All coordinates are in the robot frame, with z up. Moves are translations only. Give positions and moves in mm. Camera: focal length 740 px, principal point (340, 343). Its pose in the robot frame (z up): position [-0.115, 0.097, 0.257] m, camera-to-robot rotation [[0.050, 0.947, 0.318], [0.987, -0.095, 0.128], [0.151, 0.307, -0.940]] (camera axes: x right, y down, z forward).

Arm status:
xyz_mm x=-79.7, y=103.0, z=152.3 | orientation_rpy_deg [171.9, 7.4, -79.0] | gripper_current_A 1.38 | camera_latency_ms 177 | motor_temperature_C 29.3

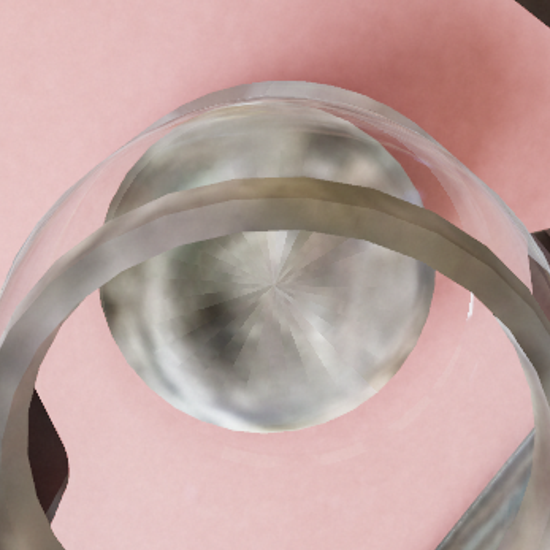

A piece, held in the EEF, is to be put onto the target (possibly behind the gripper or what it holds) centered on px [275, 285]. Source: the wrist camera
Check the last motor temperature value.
29.3 C

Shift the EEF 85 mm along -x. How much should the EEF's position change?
x=-85.0, y=0.0, z=0.0
